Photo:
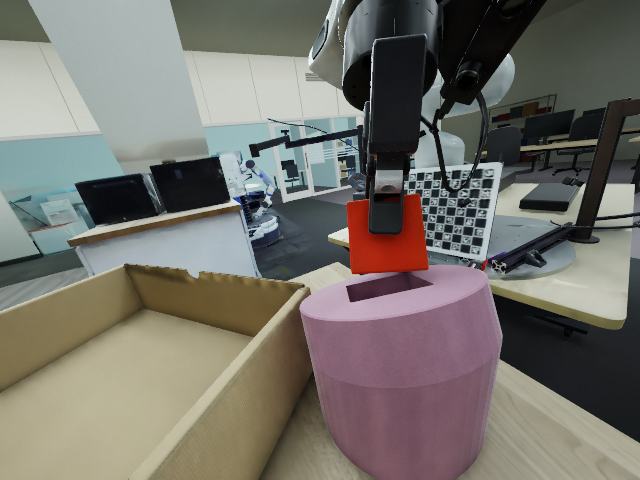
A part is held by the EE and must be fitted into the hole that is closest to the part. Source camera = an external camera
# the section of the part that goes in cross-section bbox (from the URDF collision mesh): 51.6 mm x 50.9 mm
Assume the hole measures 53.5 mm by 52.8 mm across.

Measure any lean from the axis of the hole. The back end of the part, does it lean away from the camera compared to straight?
Yes
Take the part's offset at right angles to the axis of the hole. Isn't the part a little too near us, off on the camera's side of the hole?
No
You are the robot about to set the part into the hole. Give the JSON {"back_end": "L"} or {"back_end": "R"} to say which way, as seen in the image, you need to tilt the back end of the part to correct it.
{"back_end": "L"}
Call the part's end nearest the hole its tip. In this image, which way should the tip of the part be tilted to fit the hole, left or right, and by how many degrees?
Right, 8 degrees
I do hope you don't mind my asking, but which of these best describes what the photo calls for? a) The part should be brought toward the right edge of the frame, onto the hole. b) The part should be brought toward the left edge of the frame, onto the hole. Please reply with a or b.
b
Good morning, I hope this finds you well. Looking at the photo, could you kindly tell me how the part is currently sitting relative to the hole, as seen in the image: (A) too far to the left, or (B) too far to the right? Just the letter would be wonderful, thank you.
B
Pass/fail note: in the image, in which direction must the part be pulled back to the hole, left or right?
Left
